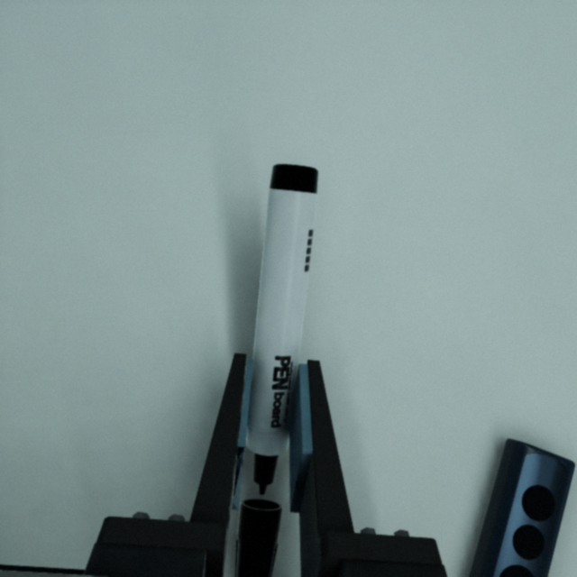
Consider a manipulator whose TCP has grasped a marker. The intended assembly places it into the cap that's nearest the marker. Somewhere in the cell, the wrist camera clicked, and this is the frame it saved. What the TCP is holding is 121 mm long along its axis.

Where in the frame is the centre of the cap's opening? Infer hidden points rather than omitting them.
x=261, y=504

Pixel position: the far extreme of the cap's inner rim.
x=262, y=499

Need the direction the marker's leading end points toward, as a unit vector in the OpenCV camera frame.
[-0.10, 0.98, 0.18]

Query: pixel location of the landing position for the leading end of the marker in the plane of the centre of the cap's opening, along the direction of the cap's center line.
x=260, y=504

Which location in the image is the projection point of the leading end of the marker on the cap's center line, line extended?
x=262, y=493

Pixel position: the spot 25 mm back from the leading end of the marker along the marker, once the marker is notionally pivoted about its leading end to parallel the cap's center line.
x=269, y=425

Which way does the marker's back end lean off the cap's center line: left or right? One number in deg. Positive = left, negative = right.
0.7

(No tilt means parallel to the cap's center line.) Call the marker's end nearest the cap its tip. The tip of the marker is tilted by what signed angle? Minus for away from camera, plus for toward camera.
-20.3°

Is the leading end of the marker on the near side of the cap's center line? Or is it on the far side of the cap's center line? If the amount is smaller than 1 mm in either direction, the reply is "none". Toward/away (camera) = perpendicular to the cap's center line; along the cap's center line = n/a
none
